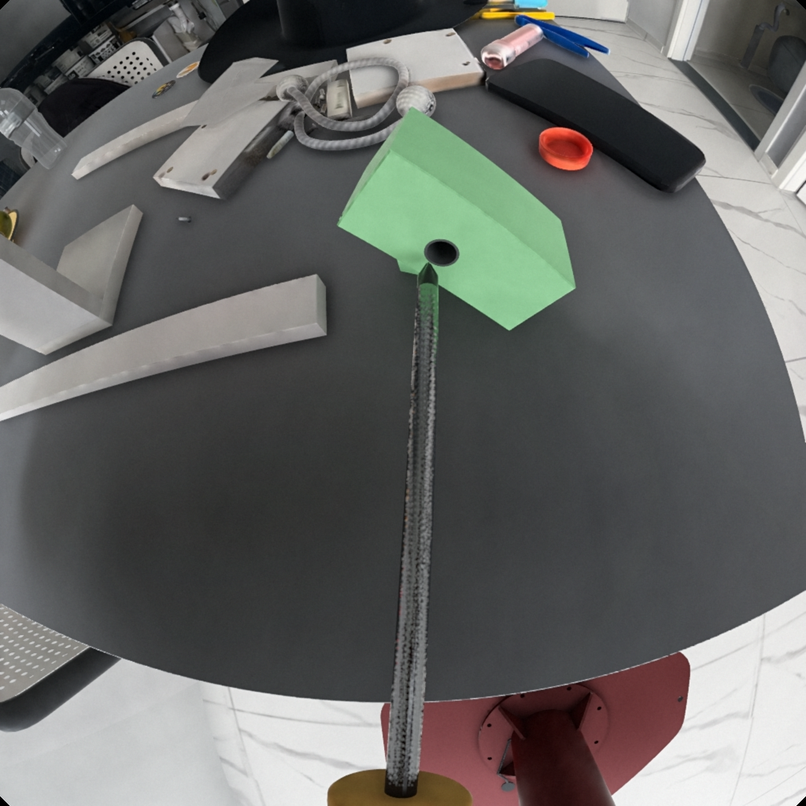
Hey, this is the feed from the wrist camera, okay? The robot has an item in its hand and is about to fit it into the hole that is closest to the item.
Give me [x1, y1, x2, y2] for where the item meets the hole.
[350, 220, 480, 350]
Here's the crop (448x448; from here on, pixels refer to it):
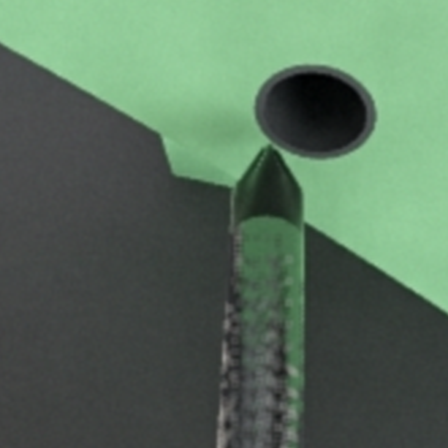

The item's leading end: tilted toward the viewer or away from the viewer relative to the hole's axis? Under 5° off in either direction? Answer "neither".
neither

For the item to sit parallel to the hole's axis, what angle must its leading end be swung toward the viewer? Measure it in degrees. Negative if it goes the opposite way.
1

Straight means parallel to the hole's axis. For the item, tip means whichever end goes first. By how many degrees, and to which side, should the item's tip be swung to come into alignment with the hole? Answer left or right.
5 degrees, right

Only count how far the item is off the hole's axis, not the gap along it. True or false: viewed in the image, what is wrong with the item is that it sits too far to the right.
False

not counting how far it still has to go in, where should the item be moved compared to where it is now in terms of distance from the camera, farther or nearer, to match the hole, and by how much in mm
nearer, 2.8 mm
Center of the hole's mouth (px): [315, 112]
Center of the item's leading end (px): [269, 149]
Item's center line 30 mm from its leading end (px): [260, 415]
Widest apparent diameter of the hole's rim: 104 px
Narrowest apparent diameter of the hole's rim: 80 px
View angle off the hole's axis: 38°
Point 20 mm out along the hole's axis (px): [291, 271]
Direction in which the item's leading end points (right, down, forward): [0.06, -0.86, 0.50]
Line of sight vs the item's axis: 39°
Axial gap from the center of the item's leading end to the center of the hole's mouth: 2.7 mm
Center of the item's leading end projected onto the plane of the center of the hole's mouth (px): [273, 130]
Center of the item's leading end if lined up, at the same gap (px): [312, 132]
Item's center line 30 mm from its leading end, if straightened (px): [221, 414]
